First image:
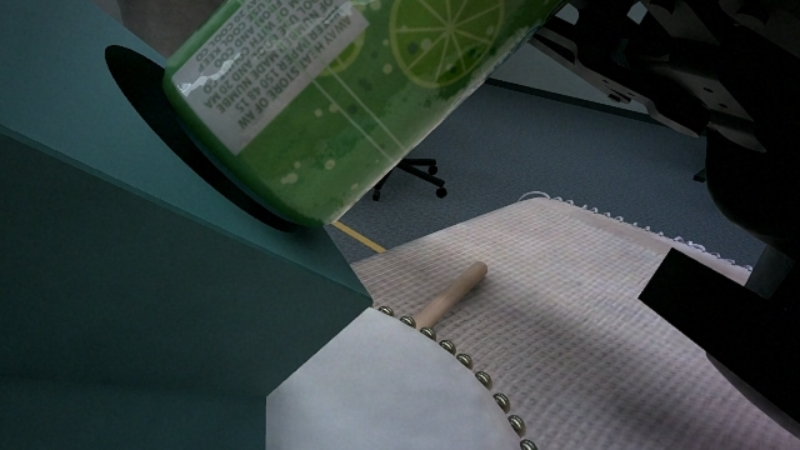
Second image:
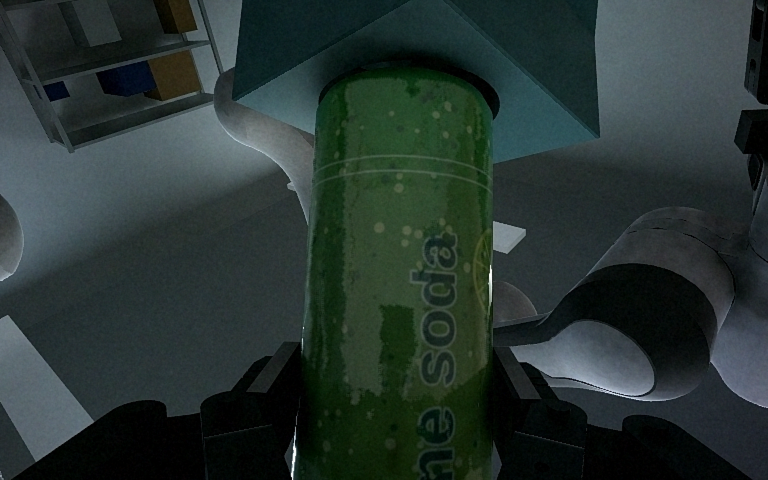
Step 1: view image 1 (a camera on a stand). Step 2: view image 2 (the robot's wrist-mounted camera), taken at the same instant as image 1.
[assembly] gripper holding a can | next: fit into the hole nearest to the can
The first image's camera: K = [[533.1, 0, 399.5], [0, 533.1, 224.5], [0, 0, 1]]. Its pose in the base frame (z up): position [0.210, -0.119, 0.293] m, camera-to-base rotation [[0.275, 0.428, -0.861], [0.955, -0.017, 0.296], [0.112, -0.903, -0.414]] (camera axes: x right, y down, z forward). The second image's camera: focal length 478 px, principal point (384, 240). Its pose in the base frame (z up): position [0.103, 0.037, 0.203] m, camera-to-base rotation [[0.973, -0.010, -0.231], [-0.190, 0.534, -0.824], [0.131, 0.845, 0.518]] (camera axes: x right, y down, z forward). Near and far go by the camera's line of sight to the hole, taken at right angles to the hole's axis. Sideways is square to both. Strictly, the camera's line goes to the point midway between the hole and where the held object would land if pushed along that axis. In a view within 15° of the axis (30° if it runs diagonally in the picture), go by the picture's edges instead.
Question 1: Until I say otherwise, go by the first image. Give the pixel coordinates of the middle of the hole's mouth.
(215, 141)

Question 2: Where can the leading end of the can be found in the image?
(241, 159)

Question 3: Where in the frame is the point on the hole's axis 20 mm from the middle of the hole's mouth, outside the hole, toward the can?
(272, 87)

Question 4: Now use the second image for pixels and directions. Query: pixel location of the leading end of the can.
(404, 103)

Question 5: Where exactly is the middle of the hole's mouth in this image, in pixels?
(408, 111)

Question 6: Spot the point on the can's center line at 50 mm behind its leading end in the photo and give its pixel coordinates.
(399, 255)

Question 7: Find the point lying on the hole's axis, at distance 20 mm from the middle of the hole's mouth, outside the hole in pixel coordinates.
(406, 166)

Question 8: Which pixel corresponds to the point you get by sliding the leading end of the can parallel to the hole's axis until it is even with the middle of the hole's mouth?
(404, 100)

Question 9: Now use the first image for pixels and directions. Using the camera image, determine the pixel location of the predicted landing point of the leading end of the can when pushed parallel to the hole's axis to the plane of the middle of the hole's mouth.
(238, 162)

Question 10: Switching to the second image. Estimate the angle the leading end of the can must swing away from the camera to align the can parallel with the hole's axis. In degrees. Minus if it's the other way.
1

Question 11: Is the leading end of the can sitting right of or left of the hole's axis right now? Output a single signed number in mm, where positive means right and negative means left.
-1

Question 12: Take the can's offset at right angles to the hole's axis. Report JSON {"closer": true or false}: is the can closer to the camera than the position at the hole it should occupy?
{"closer": true}

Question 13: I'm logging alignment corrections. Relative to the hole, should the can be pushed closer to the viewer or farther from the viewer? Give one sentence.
It should be pushed farther from the viewer.

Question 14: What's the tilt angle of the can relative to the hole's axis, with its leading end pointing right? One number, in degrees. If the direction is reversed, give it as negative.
0
